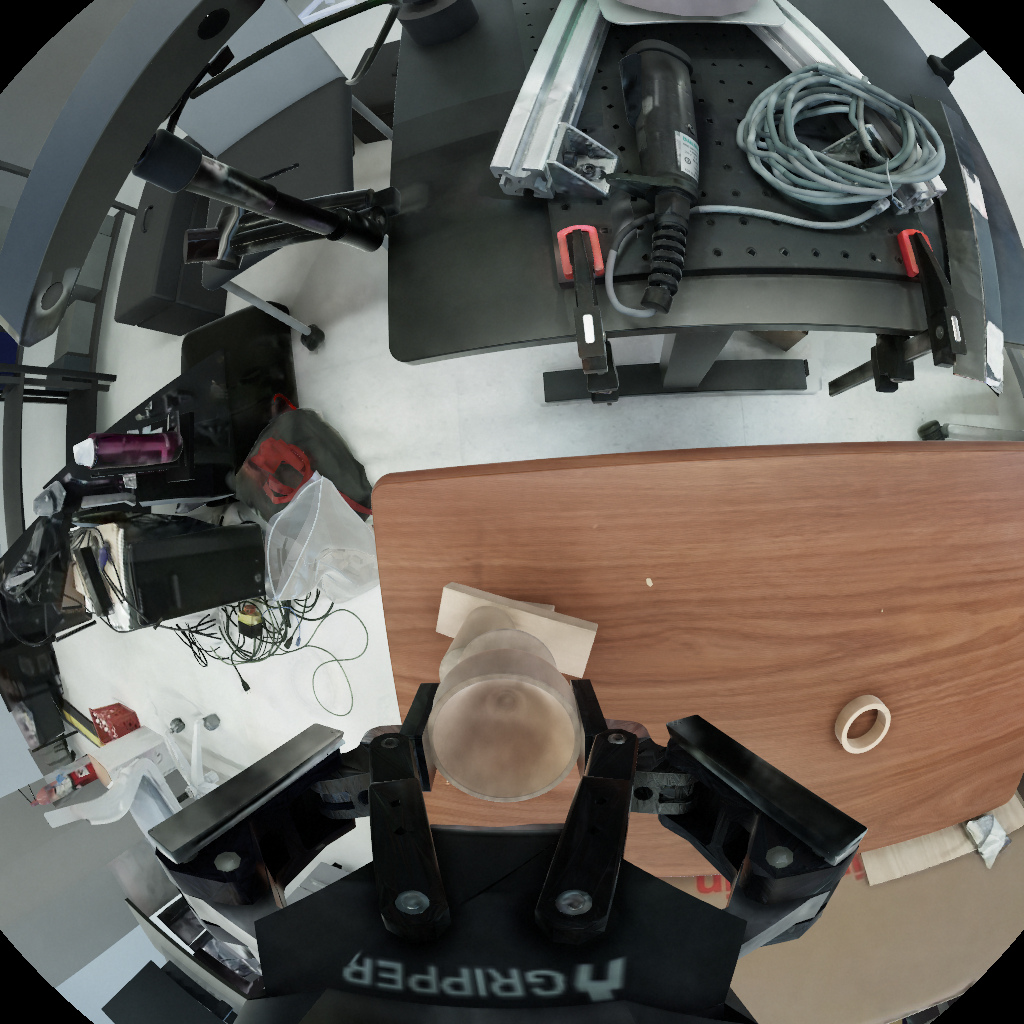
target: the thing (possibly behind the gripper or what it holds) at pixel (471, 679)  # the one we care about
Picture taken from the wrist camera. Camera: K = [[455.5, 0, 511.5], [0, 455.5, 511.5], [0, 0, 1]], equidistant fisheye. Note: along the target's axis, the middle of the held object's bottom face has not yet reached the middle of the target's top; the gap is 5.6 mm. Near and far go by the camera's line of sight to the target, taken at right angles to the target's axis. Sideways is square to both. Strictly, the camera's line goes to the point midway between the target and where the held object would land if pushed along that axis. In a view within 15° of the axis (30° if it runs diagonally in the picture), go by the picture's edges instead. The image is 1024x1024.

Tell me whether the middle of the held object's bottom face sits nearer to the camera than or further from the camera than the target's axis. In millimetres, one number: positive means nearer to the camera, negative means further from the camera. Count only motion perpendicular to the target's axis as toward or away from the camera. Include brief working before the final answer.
Leading end at [506, 674], target at [471, 679]
Gap along the axis ≈ 5.6 mm
Pushed straight on, it lands at [510, 669]
Its miss has a component of 31.5 px nearer to the camera
Scale that way ≈ 1.96 px/mm
Offset = 31.5 / 1.96 = 16.1 mm
Answer: 16.1
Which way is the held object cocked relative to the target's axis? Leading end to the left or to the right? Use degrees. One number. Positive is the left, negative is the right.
10
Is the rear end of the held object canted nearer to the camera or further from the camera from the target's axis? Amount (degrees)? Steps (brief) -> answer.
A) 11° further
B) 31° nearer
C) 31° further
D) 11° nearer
Leading end at [506, 674]
50 mm back along its center line: [503, 731]
If it were straight, that would be at [463, 737]
The difference has a component of 24.5 px nearer to the camera
At about 2.47 px/mm, that's 24.5 / 2.47 = 9.9 mm
Its rear end leans asin(9.9 / 50) = 11° that way, so its leading end points further from the camera
Answer: D
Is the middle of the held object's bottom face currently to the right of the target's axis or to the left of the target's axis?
right
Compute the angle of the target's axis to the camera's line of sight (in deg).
33°
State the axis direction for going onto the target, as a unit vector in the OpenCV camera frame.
[0.26, -0.09, 0.96]
